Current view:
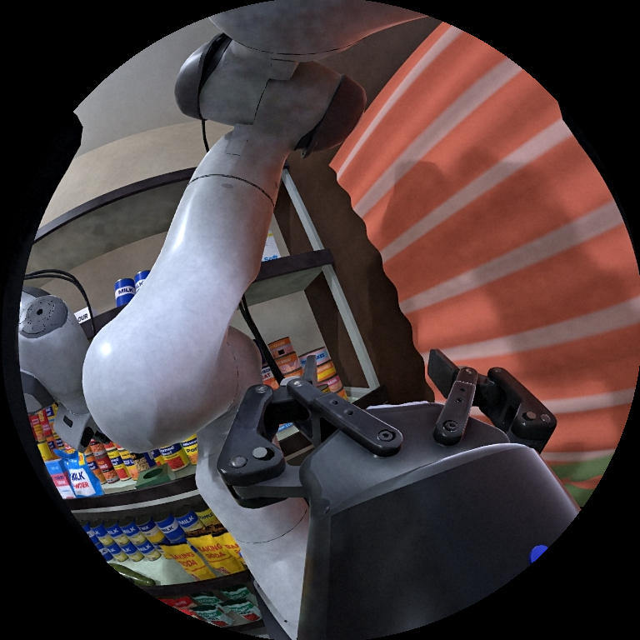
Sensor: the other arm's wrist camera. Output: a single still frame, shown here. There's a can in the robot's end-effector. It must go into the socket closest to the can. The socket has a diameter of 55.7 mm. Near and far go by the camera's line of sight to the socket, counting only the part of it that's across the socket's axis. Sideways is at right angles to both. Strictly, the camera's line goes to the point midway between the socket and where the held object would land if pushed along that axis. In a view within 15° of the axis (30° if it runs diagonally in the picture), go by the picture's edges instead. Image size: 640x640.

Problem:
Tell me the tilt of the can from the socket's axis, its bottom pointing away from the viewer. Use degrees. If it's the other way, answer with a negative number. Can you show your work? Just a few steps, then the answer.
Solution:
If it were straight, the can would be seen about 76° from end-on
It's seen about 84° from end-on
Its rear end leans 84 - 76 = 8° away from the viewer, so its bottom points toward the viewer
So: -8
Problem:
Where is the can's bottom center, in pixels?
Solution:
(148, 468)
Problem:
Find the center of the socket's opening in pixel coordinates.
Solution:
(152, 473)
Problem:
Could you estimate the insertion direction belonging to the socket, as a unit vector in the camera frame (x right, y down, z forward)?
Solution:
[0.37, 0.93, -0.07]
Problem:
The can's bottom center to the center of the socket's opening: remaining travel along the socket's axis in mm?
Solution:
15.1 mm
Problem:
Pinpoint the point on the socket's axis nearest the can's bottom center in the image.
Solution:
(149, 467)
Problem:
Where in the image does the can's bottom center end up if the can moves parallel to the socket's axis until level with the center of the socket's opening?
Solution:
(151, 474)
